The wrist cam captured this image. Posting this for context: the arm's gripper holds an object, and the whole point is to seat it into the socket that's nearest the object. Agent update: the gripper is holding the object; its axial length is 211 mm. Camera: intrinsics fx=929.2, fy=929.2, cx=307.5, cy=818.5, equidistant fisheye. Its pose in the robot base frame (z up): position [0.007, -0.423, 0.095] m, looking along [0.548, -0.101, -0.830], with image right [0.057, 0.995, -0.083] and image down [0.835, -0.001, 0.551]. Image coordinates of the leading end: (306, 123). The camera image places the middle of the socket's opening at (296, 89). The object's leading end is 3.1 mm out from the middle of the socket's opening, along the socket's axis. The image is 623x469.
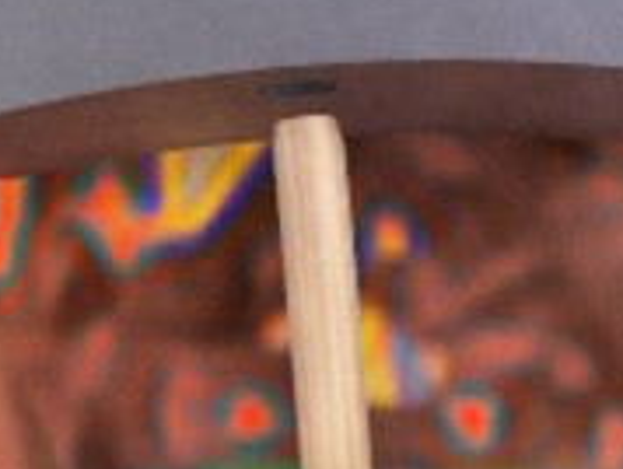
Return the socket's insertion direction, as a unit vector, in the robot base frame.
[-1.00, 0.00, 0.00]

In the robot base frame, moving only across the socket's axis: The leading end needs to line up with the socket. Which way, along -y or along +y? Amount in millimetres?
0.7 mm -y

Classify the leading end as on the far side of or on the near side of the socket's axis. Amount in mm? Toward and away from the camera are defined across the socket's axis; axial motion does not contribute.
1.5 mm to the near side

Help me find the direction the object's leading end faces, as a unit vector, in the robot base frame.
[-0.99, -0.04, -0.12]

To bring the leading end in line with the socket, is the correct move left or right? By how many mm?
0.6 mm left

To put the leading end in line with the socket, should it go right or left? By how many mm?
0.6 mm left

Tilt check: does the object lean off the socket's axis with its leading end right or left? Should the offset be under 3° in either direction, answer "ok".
ok

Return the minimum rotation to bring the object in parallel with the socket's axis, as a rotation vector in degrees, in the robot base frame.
[0, 7, -2]

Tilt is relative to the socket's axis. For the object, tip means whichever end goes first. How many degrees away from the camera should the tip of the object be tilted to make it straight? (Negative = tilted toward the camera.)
-7°

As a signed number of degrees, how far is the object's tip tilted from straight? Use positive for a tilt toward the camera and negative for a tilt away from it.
-7°

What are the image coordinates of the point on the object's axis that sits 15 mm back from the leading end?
(323, 309)

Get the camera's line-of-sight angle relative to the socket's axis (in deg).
78

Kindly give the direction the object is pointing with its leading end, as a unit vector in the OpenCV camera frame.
[-0.08, -0.89, -0.44]

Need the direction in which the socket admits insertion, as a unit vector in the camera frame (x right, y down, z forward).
[-0.06, -0.83, -0.55]

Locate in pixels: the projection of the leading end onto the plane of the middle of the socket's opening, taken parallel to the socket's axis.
(304, 85)
